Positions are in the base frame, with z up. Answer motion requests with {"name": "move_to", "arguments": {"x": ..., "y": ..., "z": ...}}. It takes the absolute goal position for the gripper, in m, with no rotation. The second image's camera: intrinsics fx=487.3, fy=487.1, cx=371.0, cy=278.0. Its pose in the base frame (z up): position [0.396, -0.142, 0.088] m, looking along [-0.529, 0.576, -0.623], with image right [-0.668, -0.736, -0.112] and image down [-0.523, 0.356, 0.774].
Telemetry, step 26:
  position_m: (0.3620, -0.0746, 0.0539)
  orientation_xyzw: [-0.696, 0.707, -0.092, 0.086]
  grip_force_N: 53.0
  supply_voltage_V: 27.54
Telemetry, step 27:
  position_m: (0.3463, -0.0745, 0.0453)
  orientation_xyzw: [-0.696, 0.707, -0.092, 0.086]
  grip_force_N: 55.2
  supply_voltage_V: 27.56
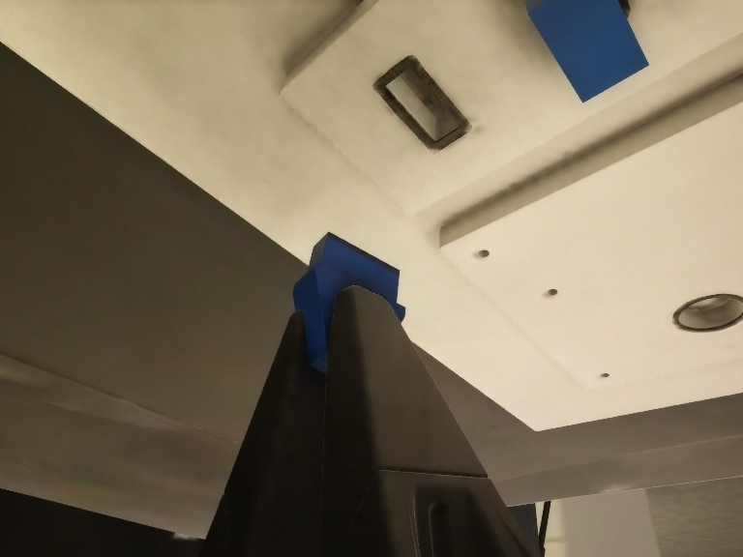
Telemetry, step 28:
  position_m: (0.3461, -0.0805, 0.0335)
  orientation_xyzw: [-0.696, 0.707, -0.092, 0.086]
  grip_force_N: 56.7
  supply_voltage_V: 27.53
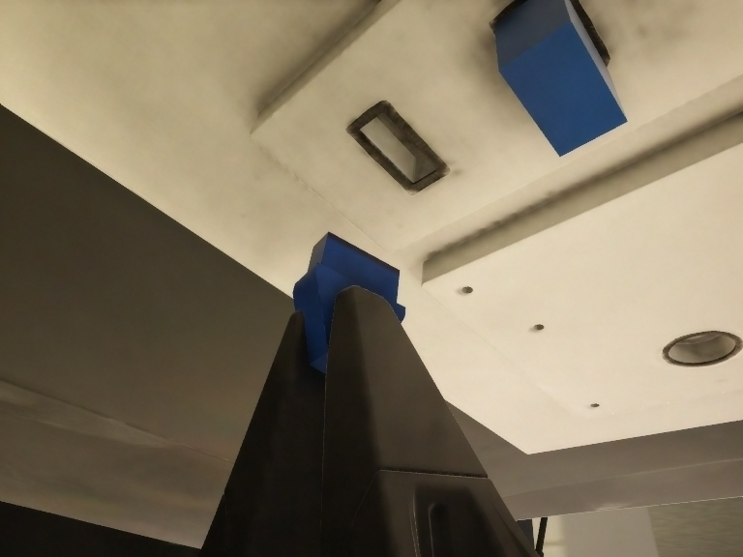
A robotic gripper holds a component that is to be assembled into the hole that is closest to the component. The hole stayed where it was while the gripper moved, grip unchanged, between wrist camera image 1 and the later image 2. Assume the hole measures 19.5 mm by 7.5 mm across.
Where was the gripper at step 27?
(0.3463, -0.0745, 0.0453)
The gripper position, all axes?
(0.3461, -0.0805, 0.0335)
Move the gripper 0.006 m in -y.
{"name": "move_to", "arguments": {"x": 0.3461, "y": -0.0865, "z": 0.0335}}
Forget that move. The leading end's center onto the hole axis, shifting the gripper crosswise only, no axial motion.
{"name": "move_to", "arguments": {"x": 0.3500, "y": -0.0931, "z": 0.0335}}
